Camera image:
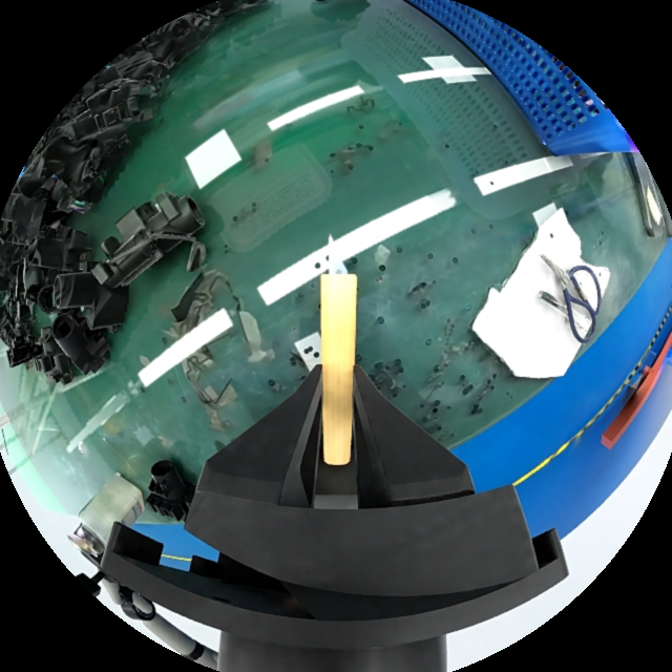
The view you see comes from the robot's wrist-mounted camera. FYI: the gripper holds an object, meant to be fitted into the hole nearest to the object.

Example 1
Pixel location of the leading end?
(337, 461)
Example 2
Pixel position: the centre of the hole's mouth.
(337, 460)
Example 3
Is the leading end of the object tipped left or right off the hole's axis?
Left
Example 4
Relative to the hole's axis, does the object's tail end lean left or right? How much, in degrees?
Right, 2°
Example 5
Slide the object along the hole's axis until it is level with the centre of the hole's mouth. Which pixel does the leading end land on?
(337, 464)
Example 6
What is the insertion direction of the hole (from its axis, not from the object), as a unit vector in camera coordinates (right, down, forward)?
[0.02, 0.85, 0.52]
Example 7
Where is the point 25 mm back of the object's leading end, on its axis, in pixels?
(337, 428)
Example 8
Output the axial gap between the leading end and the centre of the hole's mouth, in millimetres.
2.6 mm
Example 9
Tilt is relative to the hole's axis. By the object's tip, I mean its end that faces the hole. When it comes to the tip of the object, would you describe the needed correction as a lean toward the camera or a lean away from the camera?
Away
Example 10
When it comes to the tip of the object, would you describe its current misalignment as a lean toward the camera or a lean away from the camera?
Toward
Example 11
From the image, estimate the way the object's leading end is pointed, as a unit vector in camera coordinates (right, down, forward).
[-0.01, 0.96, 0.26]
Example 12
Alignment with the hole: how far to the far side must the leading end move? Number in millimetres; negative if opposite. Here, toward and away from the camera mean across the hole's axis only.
2.2
